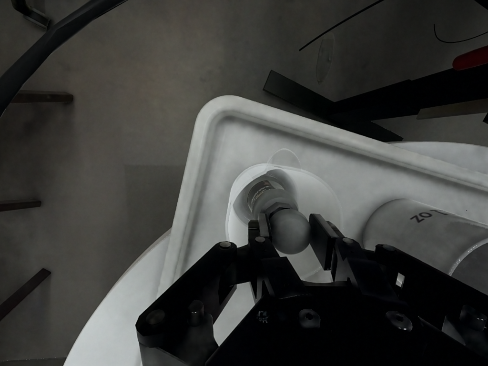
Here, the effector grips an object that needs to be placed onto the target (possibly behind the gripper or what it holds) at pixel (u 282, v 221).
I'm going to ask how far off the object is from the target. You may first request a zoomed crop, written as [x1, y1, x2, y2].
[260, 190, 360, 290]
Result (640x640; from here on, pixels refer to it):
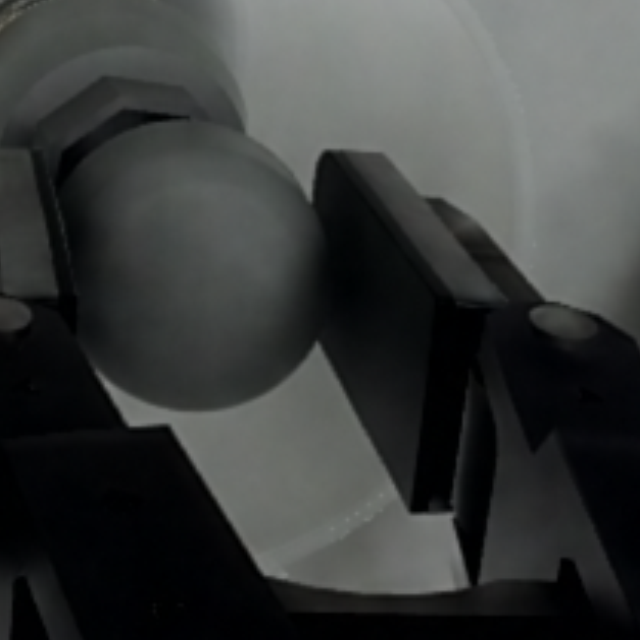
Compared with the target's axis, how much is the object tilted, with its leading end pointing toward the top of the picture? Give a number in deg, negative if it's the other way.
-7
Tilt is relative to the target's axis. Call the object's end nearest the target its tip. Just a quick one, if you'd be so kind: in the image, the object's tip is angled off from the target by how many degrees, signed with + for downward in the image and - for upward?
+7°
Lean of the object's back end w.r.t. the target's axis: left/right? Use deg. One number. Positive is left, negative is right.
5
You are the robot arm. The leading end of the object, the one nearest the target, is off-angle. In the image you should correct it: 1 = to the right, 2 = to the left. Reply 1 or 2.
2
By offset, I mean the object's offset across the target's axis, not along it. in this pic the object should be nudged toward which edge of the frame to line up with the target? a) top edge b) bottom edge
a
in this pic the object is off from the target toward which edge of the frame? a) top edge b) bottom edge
b
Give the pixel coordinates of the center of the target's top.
(141, 198)
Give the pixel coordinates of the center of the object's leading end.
(180, 257)
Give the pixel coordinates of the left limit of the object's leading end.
(40, 258)
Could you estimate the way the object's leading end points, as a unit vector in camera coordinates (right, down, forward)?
[0.00, -0.07, 1.00]
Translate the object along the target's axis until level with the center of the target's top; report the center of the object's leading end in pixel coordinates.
(168, 239)
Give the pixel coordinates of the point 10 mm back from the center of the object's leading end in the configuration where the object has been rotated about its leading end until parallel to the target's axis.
(207, 294)
